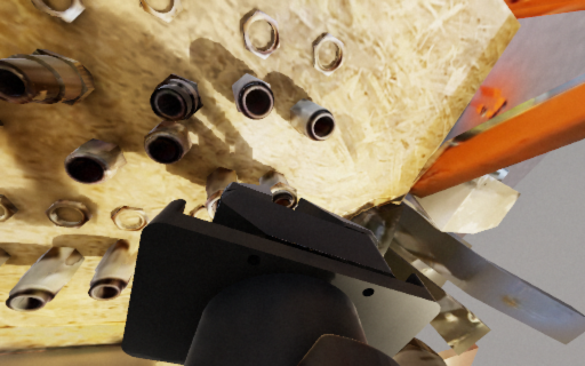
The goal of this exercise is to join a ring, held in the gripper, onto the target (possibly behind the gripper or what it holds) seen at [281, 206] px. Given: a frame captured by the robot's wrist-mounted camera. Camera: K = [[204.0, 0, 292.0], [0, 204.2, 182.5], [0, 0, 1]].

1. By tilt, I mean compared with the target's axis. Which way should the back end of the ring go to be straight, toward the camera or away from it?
Away from the camera, by 6°.
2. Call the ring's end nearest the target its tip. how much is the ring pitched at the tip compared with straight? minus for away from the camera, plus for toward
-6°
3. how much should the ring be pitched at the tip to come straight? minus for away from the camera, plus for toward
+6°
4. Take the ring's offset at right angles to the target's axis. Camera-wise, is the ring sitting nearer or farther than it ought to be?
nearer
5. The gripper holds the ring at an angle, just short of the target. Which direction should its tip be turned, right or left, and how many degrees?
Left, 14 degrees
